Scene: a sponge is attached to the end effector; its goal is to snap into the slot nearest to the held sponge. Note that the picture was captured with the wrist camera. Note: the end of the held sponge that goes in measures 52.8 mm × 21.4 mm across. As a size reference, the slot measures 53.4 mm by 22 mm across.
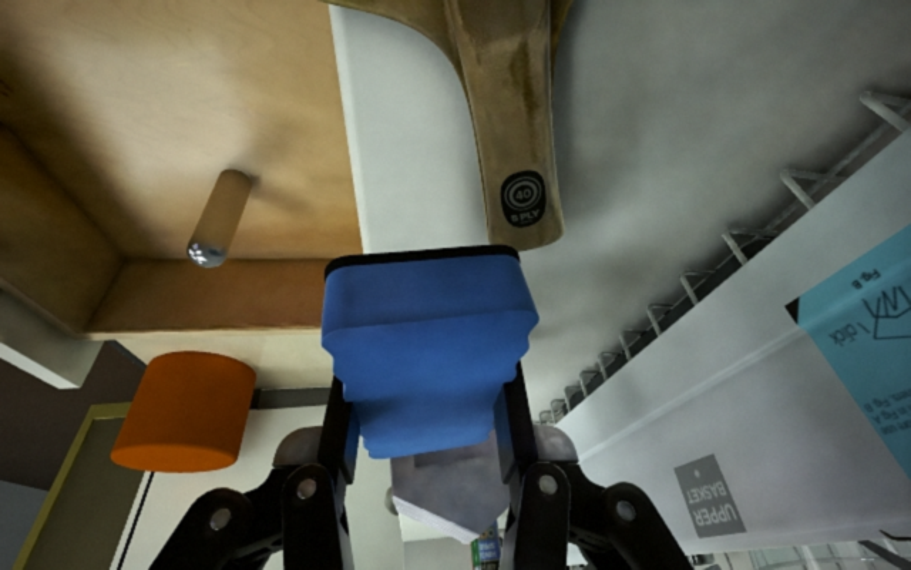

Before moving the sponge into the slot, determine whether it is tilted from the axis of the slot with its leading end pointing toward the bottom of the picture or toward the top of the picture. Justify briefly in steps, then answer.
Leading end at (428, 427)
50 mm back along its center line: (429, 381)
If it were straight, that would be at (431, 385)
The difference has a component of 3.9 px toward the top of the picture
At about 2.7 px/mm, that's 3.9 / 2.7 = 1.4 mm
Its rear end leans asin(1.4 / 50) = 2° that way, so its leading end points toward the bottom of the picture
Answer: down
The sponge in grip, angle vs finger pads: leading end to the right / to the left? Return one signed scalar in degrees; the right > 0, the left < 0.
0
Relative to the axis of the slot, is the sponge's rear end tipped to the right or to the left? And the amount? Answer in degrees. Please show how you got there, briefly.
Leading end at (428, 427)
50 mm back along its center line: (429, 381)
If it were straight, that would be at (431, 385)
The difference has a component of 2.2 px to the left
At about 2.82 px/mm, that's 2.2 / 2.82 = 0.8 mm
Its rear end leans asin(0.8 / 50) = 1° that way, so its leading end points to the right
Answer: left, 1 deg
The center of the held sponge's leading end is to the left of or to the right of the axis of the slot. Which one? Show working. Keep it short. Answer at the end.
Leading end at (428, 427), slot at (462, 437)
Gap along the axis ≈ 30.2 mm
Pushed straight in, it lands at (427, 445)
Its miss has a component of 35.7 px to the left
Scale that way ≈ 1.9 px/mm
Offset = 35.7 / 1.9 = 18.8 mm
Answer: left
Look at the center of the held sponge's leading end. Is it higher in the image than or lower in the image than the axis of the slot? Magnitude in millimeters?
lower, 4.3 mm
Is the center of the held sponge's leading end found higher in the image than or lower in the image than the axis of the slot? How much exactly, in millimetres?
lower, 4.3 mm
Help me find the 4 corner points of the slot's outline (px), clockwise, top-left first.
(410, 423), (506, 410), (516, 451), (414, 468)
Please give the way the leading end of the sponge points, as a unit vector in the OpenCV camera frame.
[-0.06, 0.62, 0.78]
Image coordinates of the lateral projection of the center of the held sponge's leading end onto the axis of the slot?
(468, 419)
